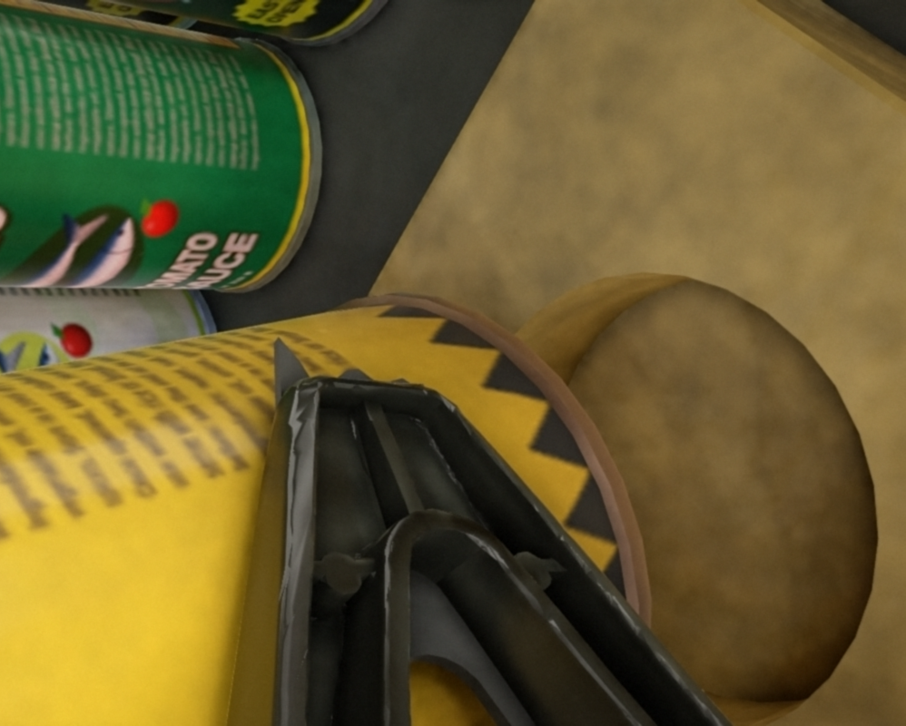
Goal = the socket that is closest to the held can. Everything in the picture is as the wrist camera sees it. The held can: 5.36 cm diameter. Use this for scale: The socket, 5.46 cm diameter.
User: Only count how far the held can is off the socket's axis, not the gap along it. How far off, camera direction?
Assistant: 5.9 mm too far from the camera.
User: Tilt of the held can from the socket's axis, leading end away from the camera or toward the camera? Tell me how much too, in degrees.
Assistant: 3 deg toward
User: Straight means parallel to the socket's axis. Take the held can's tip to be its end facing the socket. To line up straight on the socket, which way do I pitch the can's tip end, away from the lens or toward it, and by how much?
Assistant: Away from the lens, 3°
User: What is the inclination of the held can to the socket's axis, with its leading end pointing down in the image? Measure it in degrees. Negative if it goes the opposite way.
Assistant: -7
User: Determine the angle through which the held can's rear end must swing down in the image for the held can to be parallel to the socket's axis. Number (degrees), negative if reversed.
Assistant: -7
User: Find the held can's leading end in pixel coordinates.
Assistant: (428, 548)
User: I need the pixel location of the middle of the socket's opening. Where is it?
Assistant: (640, 505)
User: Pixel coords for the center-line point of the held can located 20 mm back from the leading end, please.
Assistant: (281, 606)
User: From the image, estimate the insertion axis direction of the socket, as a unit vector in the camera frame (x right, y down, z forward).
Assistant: [0.74, -0.03, 0.67]
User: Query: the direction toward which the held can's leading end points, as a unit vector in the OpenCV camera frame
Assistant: [0.74, -0.17, 0.65]
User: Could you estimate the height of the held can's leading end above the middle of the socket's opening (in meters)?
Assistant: 0.0306
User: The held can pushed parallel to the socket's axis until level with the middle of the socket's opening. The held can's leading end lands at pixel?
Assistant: (599, 513)
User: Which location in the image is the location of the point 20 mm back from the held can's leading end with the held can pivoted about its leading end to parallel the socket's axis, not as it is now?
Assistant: (281, 578)
